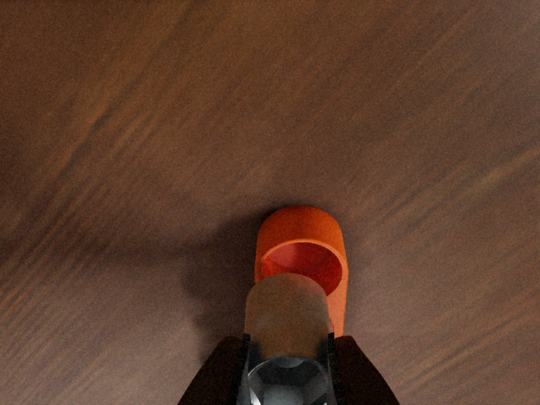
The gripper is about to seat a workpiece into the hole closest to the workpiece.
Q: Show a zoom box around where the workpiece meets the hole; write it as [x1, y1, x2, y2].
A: [170, 125, 450, 405]
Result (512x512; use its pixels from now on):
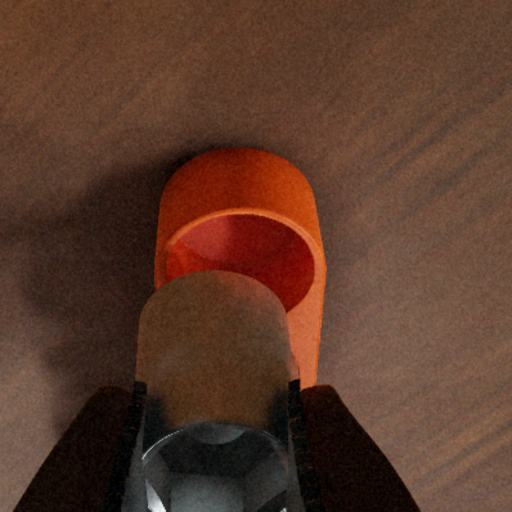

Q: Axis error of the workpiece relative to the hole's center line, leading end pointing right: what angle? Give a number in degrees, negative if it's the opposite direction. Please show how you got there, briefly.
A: Leading end at (213, 324)
20 mm back along its center line: (218, 475)
If it were straight, that would be at (215, 482)
The difference has a component of 2.8 px right
At about 11.02 px/mm, that's 2.8 / 11.02 = 0.3 mm
Its tail end leans asin(0.3 / 20) = 1° that way, so its leading end points left
Answer: -1

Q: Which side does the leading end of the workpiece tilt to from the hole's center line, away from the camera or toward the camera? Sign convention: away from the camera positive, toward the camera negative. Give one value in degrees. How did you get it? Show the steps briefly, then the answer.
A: Leading end at (213, 324)
20 mm back along its center line: (218, 475)
If it were straight, that would be at (215, 482)
The difference has a component of 6.7 px toward the camera
At about 6.96 px/mm, that's 6.7 / 6.96 = 1.0 mm
Its tail end leans asin(1.0 / 20) = 3° that way, so its leading end points away from the camera
Answer: 3

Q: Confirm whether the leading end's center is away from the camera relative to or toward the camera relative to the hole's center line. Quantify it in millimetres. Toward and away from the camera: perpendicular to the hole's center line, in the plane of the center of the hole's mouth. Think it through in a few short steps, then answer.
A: Leading end at (213, 324), hole at (239, 272)
Gap along the axis ≈ 4.9 mm
Pushed straight in, it lands at (212, 292)
Its miss has a component of 20.0 px away from the camera
Scale that way ≈ 6.75 px/mm
Offset = 20.0 / 6.75 = 3.0 mm
Answer: Away, 3.0 mm
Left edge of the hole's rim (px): (166, 273)
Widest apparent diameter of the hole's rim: 147 px
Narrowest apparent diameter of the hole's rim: 108 px
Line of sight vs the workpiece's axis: 42°
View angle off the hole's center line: 42°
